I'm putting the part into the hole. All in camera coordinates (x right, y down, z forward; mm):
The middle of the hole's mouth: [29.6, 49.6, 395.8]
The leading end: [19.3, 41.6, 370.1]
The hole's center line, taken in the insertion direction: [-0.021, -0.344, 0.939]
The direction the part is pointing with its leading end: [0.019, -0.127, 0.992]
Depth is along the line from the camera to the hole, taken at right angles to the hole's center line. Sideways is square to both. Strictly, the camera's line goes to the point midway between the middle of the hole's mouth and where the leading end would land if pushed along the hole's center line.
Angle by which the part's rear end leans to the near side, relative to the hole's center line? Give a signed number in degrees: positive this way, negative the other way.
13
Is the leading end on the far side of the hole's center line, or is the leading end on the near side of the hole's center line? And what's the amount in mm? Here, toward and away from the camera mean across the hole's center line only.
17.9 mm to the near side
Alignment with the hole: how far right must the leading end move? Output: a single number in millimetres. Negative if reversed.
7.7
